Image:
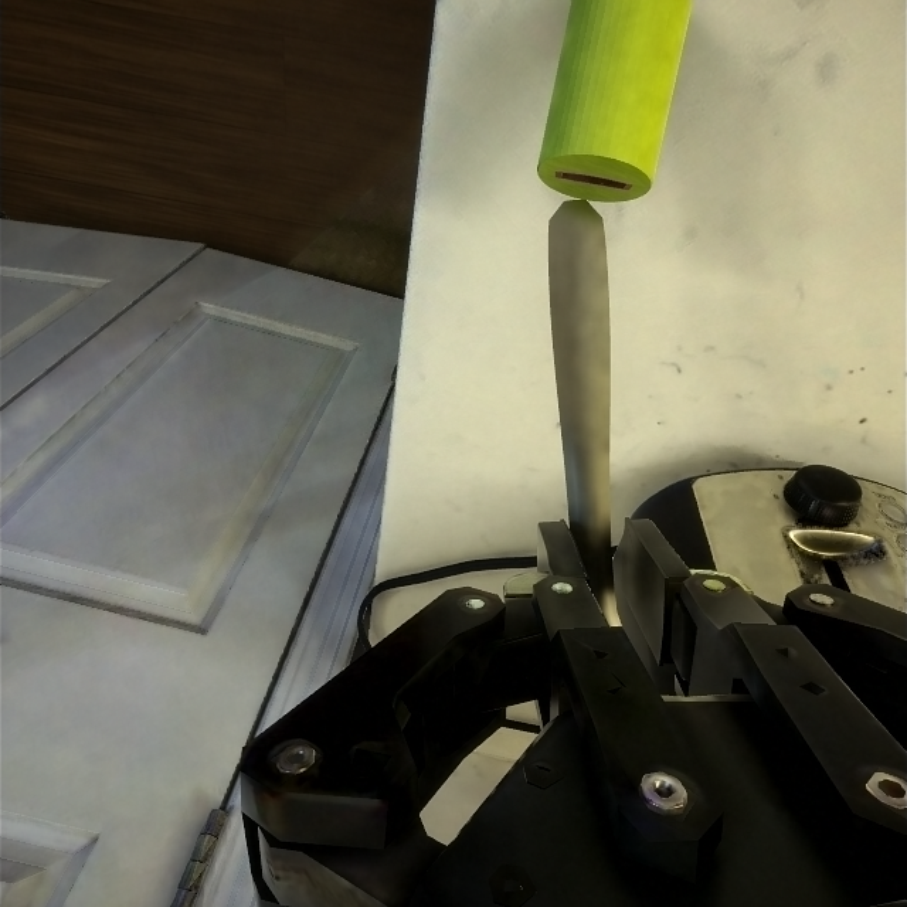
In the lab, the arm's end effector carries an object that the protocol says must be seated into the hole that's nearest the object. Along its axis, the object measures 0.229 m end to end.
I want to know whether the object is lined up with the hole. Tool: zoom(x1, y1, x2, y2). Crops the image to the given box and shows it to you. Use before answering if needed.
zoom(430, 110, 730, 410)
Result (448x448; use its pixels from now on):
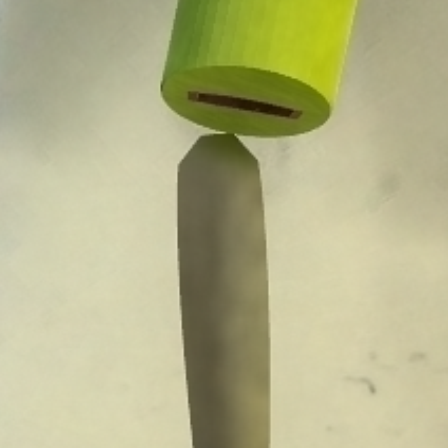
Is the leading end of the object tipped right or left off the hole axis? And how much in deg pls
14° left
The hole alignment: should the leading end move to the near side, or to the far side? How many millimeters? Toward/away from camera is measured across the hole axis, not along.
0.4 mm to the near side
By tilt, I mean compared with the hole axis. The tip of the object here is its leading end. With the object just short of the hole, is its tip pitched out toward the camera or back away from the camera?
Back away from the camera
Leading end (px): (216, 135)
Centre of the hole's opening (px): (244, 104)
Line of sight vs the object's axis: 63°
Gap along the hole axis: 6.7 mm
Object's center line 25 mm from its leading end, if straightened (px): (190, 261)
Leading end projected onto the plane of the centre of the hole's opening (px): (223, 102)
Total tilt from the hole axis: 16°
